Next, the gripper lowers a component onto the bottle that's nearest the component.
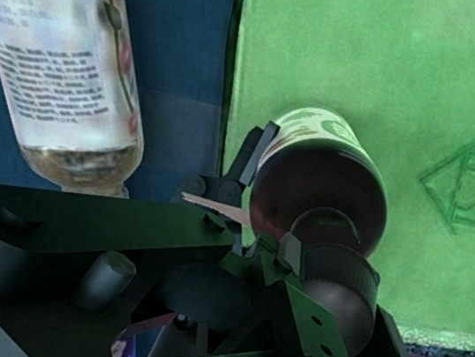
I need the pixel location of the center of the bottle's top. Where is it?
[326, 259]
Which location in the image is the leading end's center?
[329, 284]
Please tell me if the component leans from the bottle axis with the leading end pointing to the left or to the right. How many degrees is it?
Right, 12 deg
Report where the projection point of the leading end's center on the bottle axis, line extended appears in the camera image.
[330, 283]
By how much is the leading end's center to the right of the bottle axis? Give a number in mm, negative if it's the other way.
-0.4
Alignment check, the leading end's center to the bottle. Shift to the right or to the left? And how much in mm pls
Right, 0.4 mm
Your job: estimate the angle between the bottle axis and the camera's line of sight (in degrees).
24 deg
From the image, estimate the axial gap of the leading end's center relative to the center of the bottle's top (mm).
19.8 mm
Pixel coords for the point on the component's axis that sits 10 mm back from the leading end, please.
[325, 301]
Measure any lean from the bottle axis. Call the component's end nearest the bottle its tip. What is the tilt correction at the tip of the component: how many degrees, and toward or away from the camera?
4° away from the camera
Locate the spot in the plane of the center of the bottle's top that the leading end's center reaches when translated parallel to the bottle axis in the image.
[325, 261]
